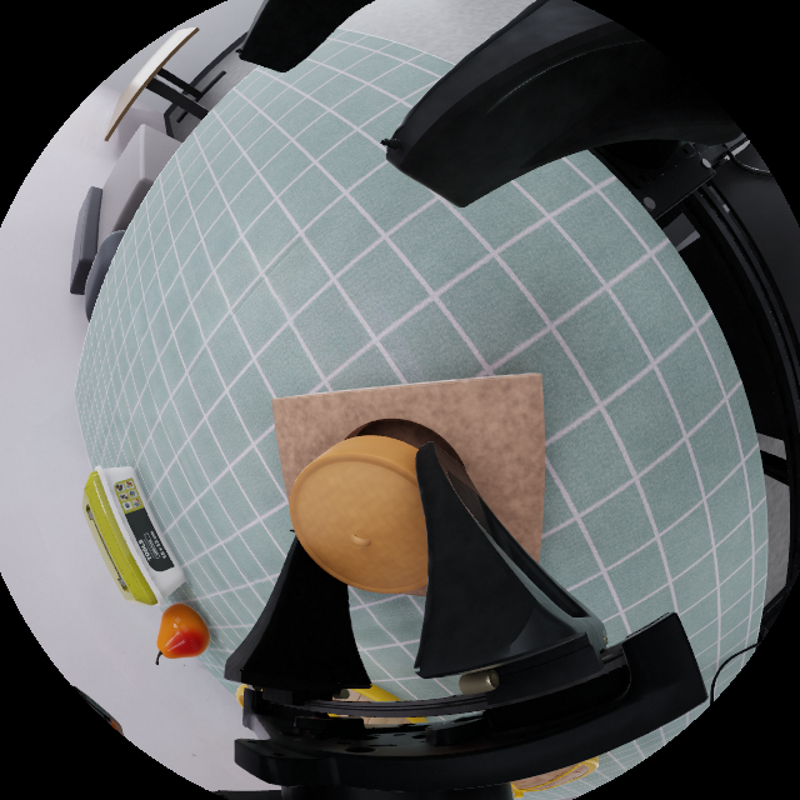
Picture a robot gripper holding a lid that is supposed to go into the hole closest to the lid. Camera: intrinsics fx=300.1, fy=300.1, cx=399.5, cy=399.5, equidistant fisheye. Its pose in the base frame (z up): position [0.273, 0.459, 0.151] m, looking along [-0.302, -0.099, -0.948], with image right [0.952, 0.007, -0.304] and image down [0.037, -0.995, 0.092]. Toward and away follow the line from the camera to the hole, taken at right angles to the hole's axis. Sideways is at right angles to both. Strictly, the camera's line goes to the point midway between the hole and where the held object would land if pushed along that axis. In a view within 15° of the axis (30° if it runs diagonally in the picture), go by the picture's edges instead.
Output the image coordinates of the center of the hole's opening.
(395,491)

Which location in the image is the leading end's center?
(379,508)

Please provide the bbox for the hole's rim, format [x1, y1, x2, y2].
[331, 418, 470, 553]

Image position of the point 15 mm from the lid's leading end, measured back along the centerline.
(367,529)

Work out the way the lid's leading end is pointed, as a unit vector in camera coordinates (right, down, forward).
[0.24, -0.19, 0.95]

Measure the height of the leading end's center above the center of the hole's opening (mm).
11.8 mm

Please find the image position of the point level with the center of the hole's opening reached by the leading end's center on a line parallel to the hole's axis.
(389,497)

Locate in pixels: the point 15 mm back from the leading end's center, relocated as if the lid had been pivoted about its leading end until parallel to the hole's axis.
(364,525)

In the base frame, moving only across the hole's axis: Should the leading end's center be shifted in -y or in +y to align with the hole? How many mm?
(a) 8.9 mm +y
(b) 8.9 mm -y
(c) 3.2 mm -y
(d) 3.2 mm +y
d

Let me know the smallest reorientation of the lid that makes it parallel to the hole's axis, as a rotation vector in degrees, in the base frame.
[-5, -4, 0]

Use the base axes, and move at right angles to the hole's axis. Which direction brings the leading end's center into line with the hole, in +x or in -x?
+x

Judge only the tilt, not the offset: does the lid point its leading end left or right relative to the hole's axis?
left

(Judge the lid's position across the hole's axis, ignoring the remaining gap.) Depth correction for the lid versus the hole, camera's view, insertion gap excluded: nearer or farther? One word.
nearer

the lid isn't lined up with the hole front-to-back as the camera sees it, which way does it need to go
forward, toward the camera

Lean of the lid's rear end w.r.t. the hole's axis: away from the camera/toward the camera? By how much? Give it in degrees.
away, 2°

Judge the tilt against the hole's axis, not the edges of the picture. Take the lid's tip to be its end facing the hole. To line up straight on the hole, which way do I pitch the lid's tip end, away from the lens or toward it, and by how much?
Away from the lens, 2°

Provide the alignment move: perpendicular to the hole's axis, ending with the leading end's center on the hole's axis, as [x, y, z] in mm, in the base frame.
[2.7, 3.2, 0.0]

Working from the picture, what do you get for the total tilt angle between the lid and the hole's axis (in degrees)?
7°
